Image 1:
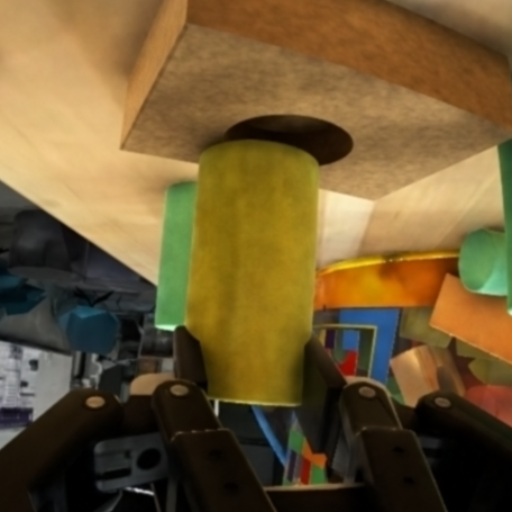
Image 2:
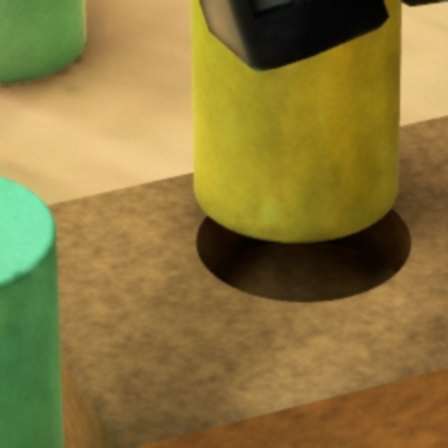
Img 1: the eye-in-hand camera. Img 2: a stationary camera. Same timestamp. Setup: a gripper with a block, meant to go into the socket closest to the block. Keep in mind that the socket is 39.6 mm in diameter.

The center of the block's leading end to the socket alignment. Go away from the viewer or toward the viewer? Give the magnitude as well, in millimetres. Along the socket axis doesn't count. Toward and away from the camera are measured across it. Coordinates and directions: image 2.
13.0 mm toward
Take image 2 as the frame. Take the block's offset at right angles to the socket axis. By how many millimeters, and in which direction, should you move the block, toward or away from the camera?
13.0 mm toward the camera
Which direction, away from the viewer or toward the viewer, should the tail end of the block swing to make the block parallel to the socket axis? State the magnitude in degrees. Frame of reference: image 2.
1.6° toward
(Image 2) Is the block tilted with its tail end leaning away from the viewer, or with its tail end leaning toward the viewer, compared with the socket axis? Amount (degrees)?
1.6° away
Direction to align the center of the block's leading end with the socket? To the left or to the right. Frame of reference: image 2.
right
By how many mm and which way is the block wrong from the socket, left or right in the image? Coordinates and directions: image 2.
1.5 mm left
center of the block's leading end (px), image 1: x=259, y=162
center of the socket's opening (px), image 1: x=288, y=144
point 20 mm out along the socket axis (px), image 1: x=286, y=206
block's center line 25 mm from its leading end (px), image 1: x=254, y=238
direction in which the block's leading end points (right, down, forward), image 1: [0.10, -0.99, 0.13]
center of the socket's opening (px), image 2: x=303, y=241
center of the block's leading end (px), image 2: x=296, y=191
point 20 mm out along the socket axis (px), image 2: x=304, y=149
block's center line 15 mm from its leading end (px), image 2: x=296, y=122
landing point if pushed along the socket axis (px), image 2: x=296, y=202
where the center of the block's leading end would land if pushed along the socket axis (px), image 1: x=259, y=155
